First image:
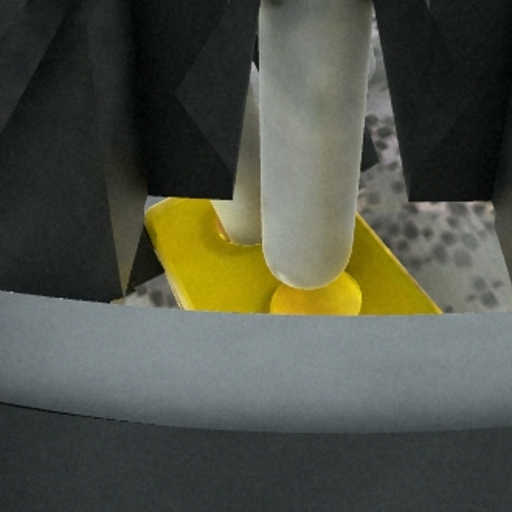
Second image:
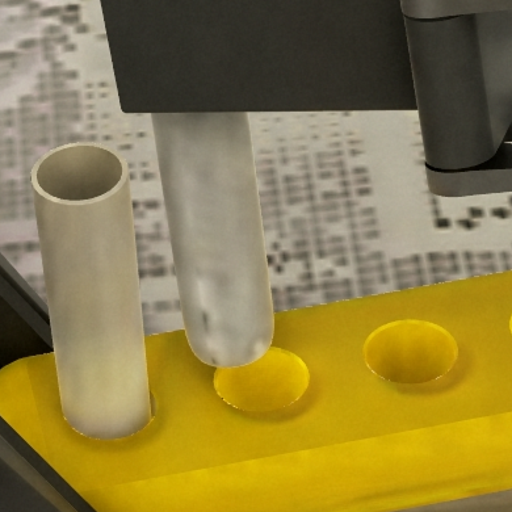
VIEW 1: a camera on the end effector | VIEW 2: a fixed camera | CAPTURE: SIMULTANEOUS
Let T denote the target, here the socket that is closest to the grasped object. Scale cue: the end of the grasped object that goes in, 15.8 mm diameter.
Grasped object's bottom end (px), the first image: (306, 268)
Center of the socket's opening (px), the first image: (315, 303)
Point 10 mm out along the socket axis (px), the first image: (302, 273)
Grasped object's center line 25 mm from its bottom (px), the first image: (310, 160)
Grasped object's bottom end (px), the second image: (233, 355)
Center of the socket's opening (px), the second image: (261, 378)
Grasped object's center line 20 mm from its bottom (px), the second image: (219, 252)
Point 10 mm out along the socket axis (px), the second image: (259, 336)
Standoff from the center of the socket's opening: 5.1 mm
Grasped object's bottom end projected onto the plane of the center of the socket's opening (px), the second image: (235, 376)
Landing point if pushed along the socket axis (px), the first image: (312, 283)

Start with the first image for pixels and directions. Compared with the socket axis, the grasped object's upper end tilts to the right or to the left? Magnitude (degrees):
Right, 16°

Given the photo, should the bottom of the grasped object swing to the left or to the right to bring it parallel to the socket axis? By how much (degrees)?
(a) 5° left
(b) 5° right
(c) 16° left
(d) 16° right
d

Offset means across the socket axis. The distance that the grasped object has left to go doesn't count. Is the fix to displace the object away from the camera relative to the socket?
No

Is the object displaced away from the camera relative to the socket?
Yes

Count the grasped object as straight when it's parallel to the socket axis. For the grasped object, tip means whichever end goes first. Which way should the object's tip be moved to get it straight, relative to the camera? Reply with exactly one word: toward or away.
away

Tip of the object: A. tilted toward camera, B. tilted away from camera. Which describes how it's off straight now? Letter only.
A

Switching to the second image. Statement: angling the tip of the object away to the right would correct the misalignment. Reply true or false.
false
